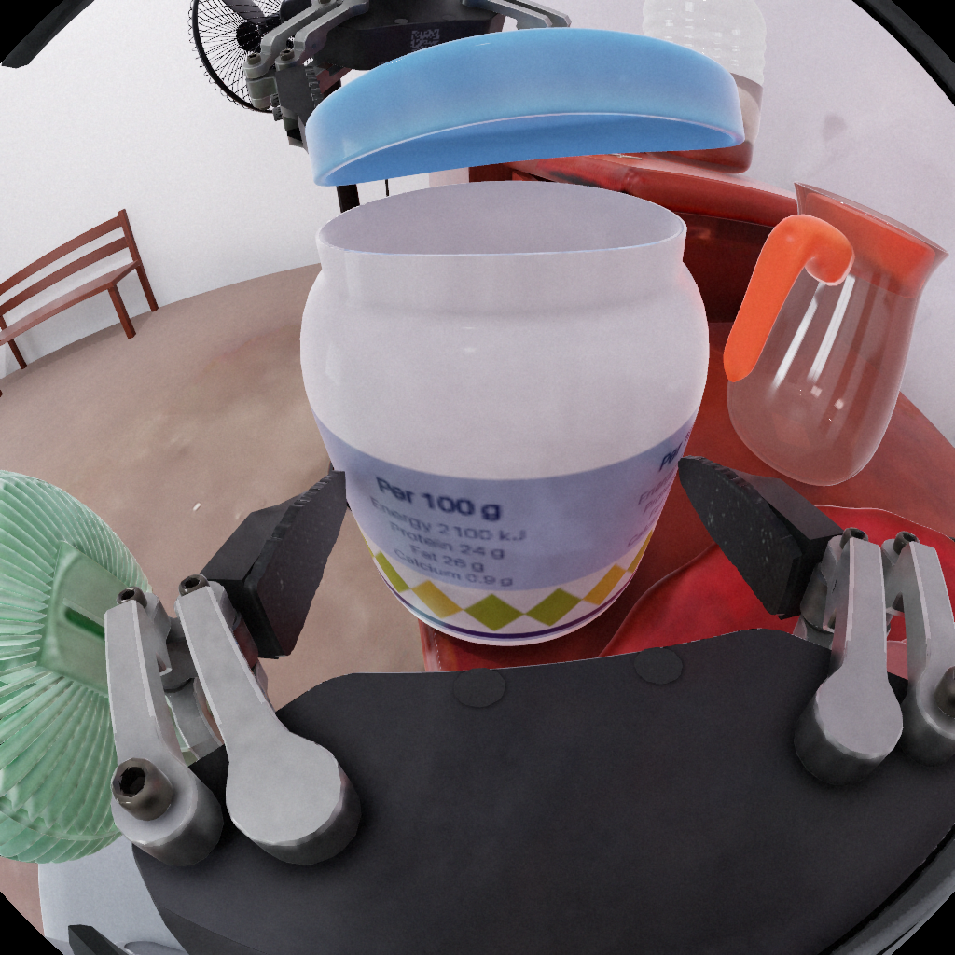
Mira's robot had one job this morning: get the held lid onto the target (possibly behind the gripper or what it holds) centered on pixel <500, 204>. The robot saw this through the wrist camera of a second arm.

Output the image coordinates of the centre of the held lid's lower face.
(527, 147)
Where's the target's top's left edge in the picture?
(327, 220)
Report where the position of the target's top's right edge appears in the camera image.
(677, 214)
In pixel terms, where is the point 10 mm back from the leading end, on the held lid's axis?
(522, 115)
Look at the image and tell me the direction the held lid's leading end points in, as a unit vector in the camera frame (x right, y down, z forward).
[0.16, 0.79, 0.59]
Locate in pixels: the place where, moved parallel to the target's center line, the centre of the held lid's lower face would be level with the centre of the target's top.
(528, 205)
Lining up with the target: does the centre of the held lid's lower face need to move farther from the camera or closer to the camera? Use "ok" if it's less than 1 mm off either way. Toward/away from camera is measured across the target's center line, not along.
farther
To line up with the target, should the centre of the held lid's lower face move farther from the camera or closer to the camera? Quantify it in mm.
3.0 mm farther
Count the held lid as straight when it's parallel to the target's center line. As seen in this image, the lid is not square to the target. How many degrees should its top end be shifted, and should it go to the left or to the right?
6.4 degrees, to the right
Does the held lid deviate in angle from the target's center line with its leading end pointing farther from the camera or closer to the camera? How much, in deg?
9.2° closer
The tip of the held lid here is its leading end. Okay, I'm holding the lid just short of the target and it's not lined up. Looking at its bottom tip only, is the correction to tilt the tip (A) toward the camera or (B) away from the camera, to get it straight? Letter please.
B
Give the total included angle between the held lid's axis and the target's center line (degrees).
11.2
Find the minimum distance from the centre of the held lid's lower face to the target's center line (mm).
9.0
